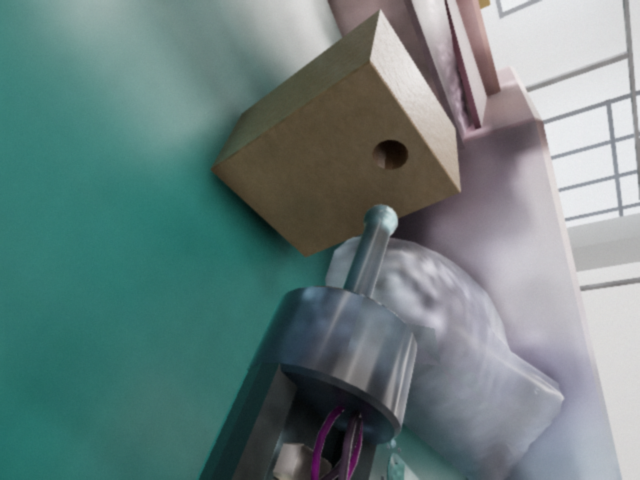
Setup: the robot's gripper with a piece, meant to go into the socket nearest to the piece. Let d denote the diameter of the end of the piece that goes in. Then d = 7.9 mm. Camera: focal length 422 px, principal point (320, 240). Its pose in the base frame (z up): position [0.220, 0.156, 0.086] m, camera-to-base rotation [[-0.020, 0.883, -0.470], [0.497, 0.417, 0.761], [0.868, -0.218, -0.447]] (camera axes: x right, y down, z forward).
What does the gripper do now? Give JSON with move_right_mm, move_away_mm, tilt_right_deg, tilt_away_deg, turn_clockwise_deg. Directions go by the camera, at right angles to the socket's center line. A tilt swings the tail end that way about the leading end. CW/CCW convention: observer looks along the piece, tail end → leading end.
{"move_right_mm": 0.2, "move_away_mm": -0.9, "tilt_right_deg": 9, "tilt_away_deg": -2, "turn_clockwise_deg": 0}
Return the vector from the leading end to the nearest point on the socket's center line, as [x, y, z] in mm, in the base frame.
[-0.2, -0.7, 0.6]
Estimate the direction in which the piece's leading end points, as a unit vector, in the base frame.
[-0.93, 0.33, 0.15]
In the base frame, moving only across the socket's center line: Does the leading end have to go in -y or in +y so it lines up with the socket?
-y
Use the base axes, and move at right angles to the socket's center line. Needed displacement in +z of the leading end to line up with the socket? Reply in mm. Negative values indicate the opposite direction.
0.6
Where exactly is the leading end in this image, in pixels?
(384, 210)
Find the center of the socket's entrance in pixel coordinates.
(390, 155)
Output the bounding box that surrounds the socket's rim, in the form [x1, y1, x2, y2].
[372, 139, 408, 169]
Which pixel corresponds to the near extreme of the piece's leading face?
(385, 200)
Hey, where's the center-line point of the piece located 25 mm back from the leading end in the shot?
(355, 295)
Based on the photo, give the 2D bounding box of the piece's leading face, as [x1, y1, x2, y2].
[371, 200, 397, 219]
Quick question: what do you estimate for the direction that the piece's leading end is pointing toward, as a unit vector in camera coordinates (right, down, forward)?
[0.32, -0.72, 0.62]
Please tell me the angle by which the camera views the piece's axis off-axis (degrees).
45
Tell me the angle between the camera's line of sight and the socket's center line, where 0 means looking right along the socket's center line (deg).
35
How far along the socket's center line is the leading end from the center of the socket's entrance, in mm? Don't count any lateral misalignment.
20.9 mm
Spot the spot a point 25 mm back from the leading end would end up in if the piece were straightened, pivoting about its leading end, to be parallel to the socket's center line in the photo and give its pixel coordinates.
(375, 297)
